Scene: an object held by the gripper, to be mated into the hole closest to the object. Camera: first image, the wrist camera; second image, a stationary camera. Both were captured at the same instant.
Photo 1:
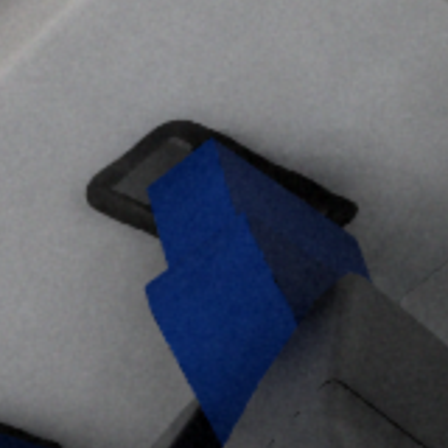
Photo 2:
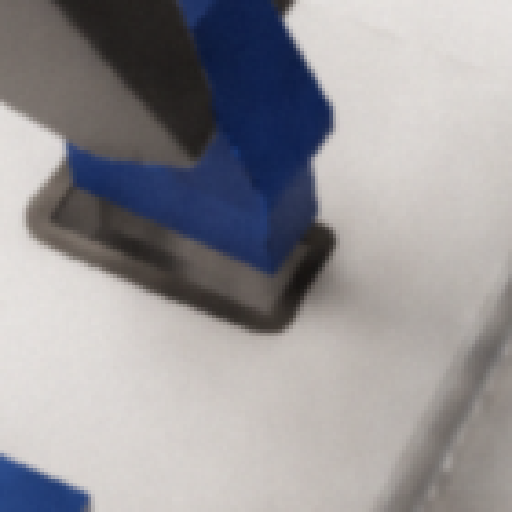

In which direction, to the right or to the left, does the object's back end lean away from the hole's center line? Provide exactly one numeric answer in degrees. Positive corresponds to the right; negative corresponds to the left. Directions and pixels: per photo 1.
-2

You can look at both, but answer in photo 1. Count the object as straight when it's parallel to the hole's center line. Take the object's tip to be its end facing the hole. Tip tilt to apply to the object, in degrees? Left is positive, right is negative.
+2°

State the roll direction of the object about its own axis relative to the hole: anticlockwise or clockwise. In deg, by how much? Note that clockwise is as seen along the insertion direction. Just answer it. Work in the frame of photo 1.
5 degrees clockwise

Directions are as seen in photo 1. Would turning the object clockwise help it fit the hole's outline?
No.

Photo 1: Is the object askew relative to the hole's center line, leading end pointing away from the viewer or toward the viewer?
Away

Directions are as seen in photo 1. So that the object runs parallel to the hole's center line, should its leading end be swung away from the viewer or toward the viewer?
Toward

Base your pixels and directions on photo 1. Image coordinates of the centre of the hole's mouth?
(225, 204)

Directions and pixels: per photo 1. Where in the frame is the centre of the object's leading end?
(254, 214)

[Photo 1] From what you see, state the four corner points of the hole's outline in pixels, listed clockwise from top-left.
(105, 192), (173, 134), (337, 214), (273, 267)

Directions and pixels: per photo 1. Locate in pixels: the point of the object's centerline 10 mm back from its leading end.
(284, 308)

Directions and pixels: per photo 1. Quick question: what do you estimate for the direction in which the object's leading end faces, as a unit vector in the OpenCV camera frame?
[-0.27, -0.71, 0.66]

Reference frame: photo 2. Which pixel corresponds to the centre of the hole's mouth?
(179, 231)

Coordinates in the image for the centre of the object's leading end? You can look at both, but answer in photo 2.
(195, 198)

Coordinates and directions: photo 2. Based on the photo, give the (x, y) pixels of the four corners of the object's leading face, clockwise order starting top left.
(120, 123), (319, 212), (273, 276), (72, 184)

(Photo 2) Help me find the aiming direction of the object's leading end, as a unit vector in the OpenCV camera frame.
[0.06, 0.67, 0.74]

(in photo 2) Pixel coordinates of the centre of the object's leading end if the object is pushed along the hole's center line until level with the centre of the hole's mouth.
(196, 215)

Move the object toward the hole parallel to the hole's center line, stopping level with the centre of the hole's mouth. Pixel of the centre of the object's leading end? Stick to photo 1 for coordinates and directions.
(246, 191)

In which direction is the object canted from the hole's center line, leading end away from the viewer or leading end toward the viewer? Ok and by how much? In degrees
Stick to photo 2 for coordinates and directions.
3 degrees toward
